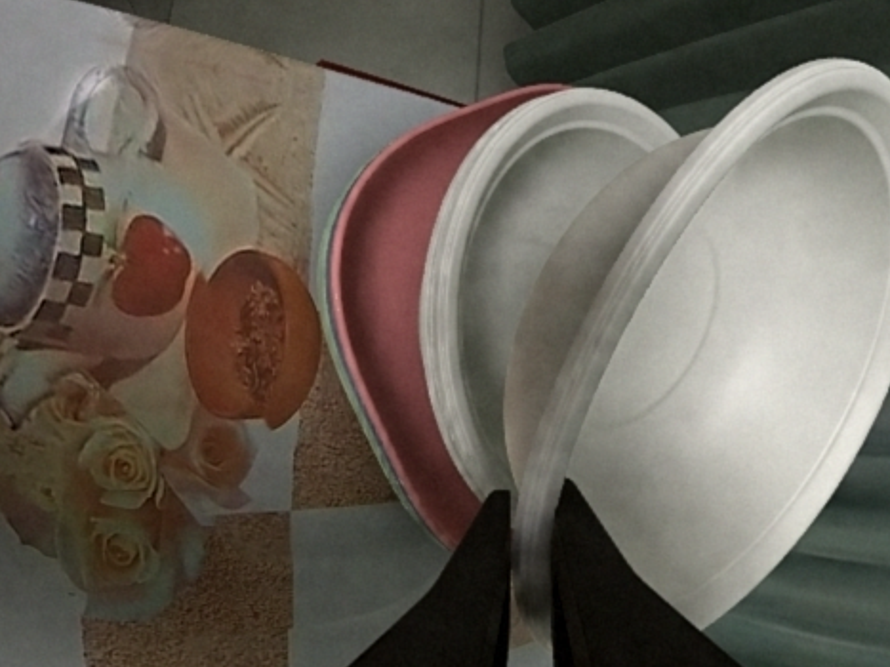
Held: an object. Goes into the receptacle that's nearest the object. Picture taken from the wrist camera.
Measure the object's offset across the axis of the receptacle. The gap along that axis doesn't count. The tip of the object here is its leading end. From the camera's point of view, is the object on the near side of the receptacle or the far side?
The near side.
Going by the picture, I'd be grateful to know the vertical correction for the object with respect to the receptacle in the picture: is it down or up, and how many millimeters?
Up, 2 mm
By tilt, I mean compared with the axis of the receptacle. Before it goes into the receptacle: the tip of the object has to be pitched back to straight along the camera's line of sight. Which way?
Toward the lens
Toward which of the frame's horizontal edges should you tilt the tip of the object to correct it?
Toward the bottom edge
